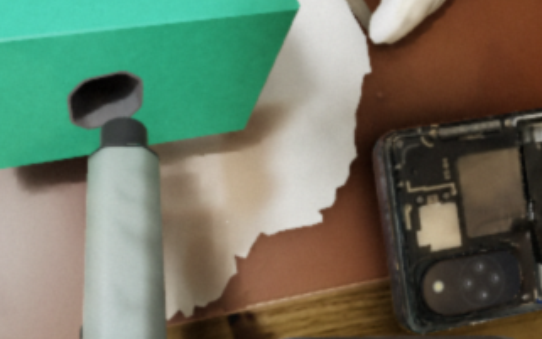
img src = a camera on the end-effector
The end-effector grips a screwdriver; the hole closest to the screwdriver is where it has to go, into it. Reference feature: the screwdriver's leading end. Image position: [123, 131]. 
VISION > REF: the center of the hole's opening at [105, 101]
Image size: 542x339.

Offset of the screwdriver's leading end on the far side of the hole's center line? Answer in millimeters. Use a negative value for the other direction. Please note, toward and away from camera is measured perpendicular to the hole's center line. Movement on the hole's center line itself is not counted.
-2.2
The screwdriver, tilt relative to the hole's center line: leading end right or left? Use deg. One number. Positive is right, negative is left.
14.4
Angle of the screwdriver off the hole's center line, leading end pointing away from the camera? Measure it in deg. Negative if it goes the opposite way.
8.9
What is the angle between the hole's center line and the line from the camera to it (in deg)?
51.6°
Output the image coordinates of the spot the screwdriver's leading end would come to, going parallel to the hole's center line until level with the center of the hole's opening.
[110, 94]
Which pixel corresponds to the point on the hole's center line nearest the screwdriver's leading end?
[118, 138]
